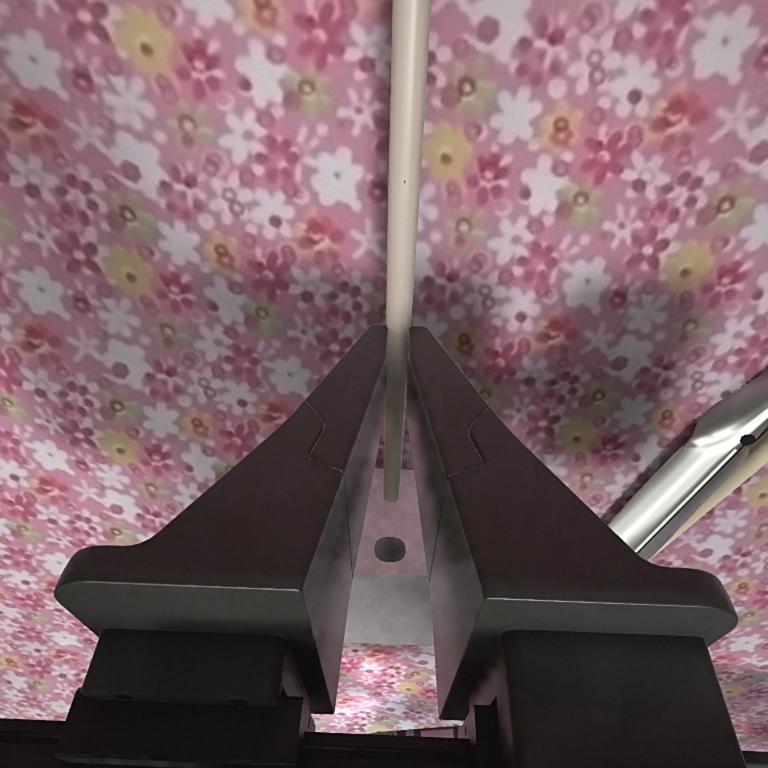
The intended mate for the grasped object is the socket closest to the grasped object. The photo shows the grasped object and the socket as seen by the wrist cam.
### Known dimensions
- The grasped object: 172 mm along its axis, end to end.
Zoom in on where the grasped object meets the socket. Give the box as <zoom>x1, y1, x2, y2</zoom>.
<zoom>310, 440, 480, 610</zoom>
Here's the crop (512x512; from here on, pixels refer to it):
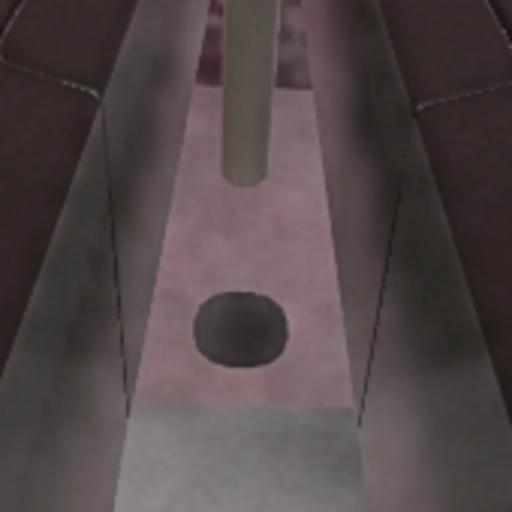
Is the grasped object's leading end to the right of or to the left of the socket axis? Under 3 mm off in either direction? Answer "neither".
neither
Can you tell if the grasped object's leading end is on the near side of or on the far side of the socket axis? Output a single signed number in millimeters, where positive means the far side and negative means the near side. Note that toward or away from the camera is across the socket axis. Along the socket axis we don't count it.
2.2
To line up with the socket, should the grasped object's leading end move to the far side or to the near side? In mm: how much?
2.2 mm to the near side
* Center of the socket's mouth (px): (240, 329)
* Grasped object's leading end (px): (244, 173)
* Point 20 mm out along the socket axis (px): (246, 182)
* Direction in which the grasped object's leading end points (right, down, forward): [-0.02, 0.82, 0.57]
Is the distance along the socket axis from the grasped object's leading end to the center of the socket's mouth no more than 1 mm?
No
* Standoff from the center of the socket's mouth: 19.0 mm
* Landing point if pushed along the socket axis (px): (239, 310)
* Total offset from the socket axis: 2.2 mm
